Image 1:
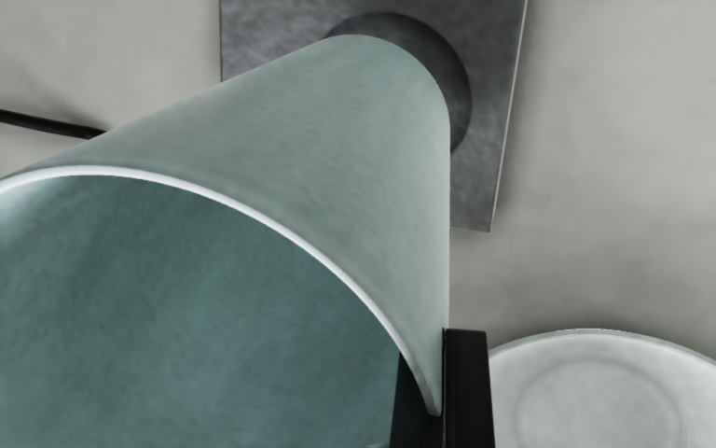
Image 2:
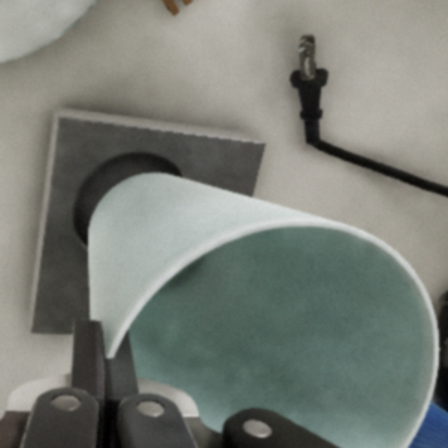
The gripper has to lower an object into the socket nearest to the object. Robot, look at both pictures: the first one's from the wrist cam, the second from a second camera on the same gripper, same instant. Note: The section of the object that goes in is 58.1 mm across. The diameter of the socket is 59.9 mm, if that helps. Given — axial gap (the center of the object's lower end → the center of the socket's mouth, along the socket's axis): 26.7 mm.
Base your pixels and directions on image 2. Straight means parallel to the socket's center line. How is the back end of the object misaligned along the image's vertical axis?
Tilted up
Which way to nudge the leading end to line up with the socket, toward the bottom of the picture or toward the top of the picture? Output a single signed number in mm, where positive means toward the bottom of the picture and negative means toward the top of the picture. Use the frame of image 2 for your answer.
-0.3
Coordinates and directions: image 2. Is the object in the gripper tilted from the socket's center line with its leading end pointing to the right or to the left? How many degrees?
right, 1 degree
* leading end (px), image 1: x=359, y=123
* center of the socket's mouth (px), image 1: x=382, y=102
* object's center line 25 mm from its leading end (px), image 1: x=338, y=156
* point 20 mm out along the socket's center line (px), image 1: x=368, y=118
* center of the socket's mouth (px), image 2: x=134, y=212
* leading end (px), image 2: x=150, y=233
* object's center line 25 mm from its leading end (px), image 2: x=164, y=252
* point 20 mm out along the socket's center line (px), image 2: x=144, y=227
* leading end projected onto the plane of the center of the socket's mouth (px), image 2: x=136, y=212
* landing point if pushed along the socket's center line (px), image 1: x=379, y=101
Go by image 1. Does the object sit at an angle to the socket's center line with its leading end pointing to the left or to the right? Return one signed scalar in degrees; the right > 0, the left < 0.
-1
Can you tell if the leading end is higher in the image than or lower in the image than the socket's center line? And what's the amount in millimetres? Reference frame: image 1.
higher, 0.2 mm
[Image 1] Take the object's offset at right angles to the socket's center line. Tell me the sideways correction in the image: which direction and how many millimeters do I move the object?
Right, 0.9 mm
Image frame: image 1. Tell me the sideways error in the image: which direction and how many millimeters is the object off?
Left, 0.9 mm
